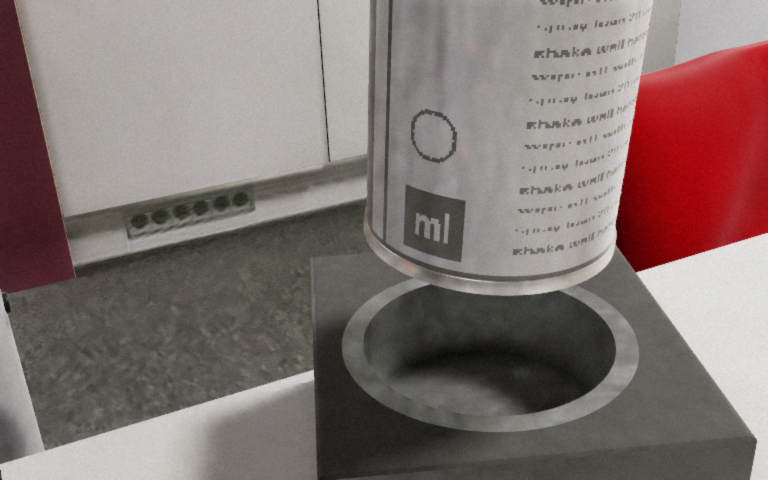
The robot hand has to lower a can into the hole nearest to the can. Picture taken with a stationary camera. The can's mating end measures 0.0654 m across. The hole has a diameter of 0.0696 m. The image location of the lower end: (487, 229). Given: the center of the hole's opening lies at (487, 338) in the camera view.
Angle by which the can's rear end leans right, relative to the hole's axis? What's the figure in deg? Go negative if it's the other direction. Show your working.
Lower end at (487, 229)
50 mm back along its center line: (504, 42)
If it were straight, that would be at (490, 40)
The difference has a component of 14.4 px right
At about 4.25 px/mm, that's 14.4 / 4.25 = 3.4 mm
Its rear end leans asin(3.4 / 50) = 4° that way, so its lower end points left
So: +4

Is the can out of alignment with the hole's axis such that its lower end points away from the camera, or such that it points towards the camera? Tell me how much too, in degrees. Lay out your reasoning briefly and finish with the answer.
If it were straight, the can would be seen about 64° from end-on
It's seen about 62° from end-on
Its rear end leans 64 - 62 = 2° towards the camera, so its lower end points away from the camera
So: 2° away

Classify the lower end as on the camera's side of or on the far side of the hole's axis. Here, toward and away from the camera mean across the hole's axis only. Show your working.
Lower end at (487, 229), hole at (487, 338)
Gap along the axis ≈ 33.5 mm
Pushed straight in, it lands at (486, 336)
Its miss has a component of 1.5 px away from the camera
Scale that way ≈ 1.95 px/mm
Offset = 1.5 / 1.95 = 0.8 mm
So: far side
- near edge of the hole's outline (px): (486, 416)
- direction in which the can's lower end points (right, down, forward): [-0.02, 0.88, 0.48]
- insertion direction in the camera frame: [0.04, 0.89, 0.45]
